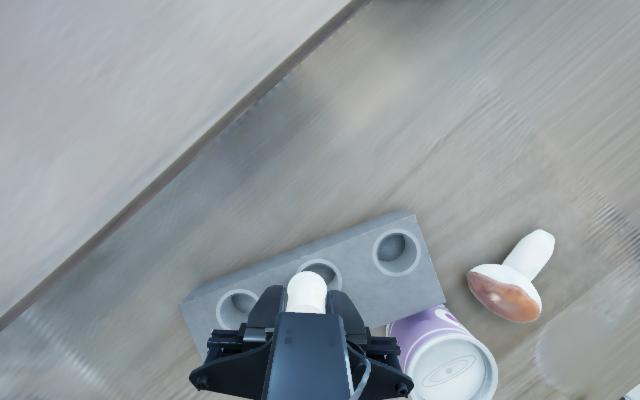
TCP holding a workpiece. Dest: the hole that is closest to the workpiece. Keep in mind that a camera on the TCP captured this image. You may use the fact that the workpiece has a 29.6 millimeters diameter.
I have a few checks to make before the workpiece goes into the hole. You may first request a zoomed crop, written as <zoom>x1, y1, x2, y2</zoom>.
<zoom>250, 230, 370, 350</zoom>
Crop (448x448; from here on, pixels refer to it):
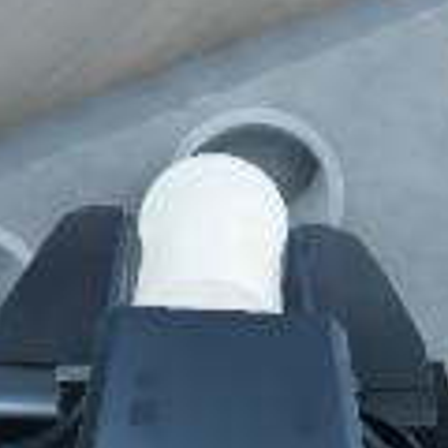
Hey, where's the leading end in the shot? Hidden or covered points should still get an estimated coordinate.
x=213, y=222
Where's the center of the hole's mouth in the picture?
x=254, y=196
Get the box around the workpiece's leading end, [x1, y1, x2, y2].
[140, 153, 286, 290]
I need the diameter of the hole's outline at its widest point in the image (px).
151 px
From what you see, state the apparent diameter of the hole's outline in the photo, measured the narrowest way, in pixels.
146 px
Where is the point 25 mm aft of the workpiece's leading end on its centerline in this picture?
x=209, y=287
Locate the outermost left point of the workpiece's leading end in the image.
x=140, y=220
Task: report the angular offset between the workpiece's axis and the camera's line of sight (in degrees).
26.3°
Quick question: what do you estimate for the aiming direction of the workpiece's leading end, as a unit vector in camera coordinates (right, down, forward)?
[-0.01, -0.15, 0.99]
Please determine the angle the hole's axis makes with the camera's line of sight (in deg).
20.7°
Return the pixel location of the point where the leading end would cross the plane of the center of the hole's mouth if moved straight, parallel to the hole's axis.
x=213, y=220
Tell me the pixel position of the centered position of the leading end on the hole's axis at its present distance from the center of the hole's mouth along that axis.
x=254, y=199
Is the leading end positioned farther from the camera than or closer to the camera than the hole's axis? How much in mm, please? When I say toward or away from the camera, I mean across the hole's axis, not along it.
Farther, 5 mm
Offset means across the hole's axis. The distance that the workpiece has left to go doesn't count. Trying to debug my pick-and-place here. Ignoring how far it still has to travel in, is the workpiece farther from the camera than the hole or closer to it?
Farther
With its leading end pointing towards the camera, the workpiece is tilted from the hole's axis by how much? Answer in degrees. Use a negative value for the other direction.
+4.3
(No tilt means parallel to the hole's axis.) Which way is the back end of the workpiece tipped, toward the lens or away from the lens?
Away from the lens
